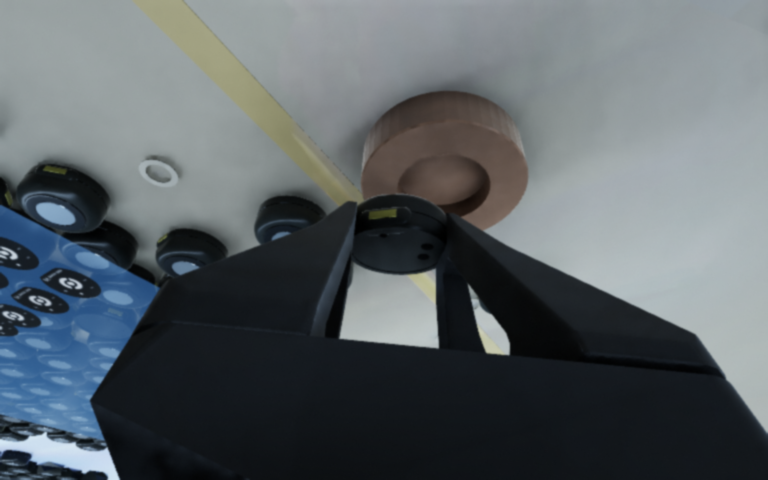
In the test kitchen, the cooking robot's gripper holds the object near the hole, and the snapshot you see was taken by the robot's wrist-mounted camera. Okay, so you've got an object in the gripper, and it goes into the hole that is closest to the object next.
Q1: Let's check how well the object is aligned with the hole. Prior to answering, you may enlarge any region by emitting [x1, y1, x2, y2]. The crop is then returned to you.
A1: [190, 0, 560, 370]
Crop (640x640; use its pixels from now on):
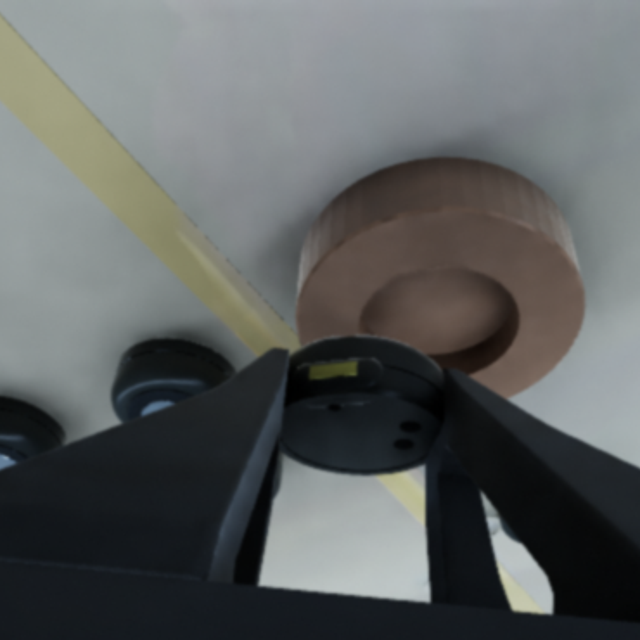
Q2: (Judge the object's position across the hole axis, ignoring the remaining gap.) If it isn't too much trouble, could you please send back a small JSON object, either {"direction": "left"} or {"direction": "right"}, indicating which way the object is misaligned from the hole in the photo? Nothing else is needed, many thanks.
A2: {"direction": "left"}
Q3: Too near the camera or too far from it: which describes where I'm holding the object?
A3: Too near the camera.
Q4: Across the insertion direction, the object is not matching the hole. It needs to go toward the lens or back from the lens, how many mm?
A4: Back from the lens, 11.4 mm.
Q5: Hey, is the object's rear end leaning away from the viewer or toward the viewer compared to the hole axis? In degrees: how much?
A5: Away, 9°
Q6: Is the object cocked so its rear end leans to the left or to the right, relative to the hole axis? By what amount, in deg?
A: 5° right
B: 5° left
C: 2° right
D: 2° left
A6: D
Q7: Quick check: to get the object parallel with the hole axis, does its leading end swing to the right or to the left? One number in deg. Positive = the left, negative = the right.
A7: 2
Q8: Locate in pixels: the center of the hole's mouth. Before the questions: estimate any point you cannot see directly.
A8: (438, 327)
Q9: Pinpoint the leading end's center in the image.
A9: (360, 371)
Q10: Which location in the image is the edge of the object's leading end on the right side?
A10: (438, 371)
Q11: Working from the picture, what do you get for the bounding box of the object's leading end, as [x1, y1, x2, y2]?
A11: [284, 327, 437, 409]
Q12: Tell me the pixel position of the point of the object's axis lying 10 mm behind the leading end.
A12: (358, 423)
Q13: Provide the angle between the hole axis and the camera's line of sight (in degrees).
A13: 45°
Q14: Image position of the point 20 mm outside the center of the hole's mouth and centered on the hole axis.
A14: (443, 406)
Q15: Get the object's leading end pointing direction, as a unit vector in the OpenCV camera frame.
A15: [0.06, -0.87, 0.48]
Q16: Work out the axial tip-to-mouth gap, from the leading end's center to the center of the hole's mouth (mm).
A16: 21.1 mm
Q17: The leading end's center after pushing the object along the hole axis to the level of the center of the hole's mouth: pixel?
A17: (362, 286)
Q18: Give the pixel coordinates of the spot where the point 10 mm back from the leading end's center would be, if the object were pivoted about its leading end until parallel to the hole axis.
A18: (360, 418)
